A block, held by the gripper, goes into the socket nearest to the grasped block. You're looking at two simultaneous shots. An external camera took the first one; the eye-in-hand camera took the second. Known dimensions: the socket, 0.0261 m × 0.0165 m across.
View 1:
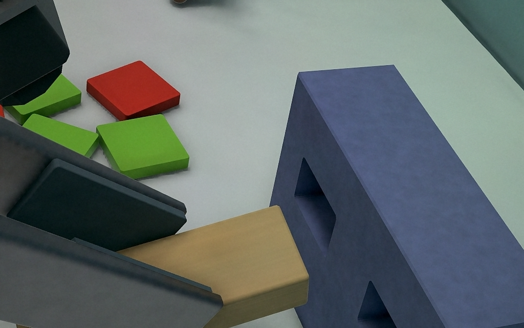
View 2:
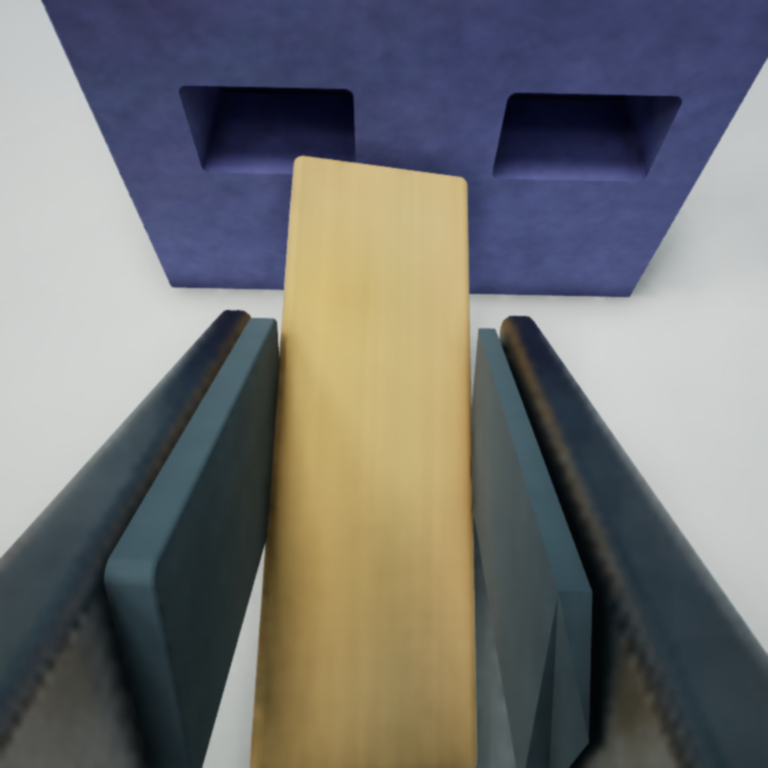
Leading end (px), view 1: (293,253)
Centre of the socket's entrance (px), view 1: (314,206)
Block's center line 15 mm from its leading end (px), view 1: (241,269)
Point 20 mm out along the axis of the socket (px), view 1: (248,214)
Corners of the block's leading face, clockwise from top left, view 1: (278,202), (310,277), (308,304), (278,231)
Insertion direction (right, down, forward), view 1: [0.93, -0.10, 0.34]
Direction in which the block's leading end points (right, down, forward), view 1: [0.95, -0.27, 0.19]
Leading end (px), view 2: (374,193)
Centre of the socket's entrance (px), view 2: (272,133)
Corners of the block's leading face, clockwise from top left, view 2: (294,150), (469,174), (440,228), (289,209)
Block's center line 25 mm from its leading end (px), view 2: (370,350)
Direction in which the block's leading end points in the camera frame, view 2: [0.02, -0.96, 0.28]
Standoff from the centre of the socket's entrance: 12.5 mm
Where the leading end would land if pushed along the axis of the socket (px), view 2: (376,136)
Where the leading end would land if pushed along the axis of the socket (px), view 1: (335,247)

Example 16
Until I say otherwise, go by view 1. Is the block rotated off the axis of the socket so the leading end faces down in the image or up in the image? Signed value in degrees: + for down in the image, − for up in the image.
-9

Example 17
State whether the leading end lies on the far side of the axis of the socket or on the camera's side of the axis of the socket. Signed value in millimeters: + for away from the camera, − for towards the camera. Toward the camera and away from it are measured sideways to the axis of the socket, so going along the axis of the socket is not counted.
-11.2

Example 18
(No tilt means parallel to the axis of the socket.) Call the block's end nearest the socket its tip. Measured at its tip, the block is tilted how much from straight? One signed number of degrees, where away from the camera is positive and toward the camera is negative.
-10°

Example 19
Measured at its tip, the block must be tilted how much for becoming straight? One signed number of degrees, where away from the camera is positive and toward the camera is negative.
+10°

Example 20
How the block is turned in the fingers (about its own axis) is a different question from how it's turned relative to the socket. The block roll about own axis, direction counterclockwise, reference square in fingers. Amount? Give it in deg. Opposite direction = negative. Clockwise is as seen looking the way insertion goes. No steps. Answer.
-11

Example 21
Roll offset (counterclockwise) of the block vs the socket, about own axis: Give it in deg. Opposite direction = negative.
-10

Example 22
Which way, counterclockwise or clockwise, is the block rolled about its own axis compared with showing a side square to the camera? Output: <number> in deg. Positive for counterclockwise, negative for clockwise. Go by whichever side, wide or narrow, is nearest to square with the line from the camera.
+29

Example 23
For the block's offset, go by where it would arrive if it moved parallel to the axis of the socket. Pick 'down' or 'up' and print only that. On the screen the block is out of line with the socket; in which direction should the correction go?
up

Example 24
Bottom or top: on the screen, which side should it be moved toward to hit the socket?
top

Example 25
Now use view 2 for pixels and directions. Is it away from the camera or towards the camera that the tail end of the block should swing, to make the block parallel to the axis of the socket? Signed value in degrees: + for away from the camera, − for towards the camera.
-13
